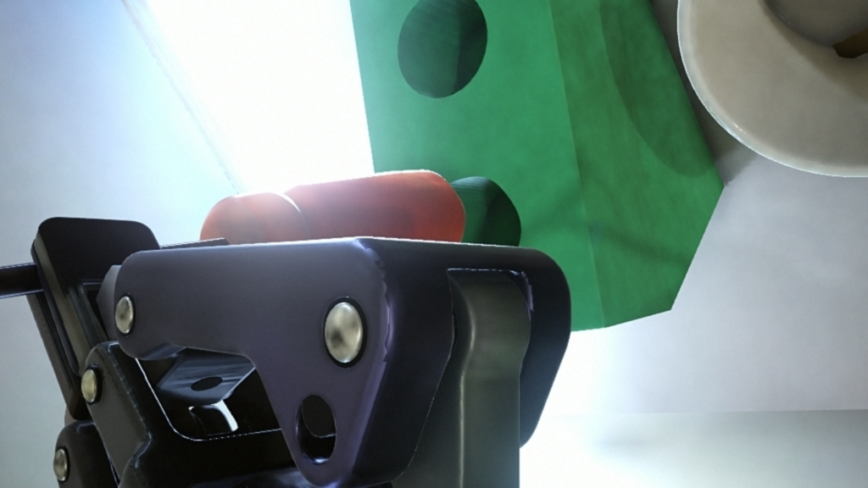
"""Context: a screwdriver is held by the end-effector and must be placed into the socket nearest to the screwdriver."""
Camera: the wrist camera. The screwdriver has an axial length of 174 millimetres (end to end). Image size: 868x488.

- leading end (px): [428, 219]
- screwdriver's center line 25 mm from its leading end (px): [382, 226]
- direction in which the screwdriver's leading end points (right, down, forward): [0.55, -0.11, 0.82]
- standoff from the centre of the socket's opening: 10.7 mm
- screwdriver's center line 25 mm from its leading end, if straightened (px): [380, 218]
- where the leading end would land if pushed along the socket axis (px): [446, 219]

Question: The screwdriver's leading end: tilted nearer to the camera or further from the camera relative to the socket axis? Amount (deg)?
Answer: 1° further

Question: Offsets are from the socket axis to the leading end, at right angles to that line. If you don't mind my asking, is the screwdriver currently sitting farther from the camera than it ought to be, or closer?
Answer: farther
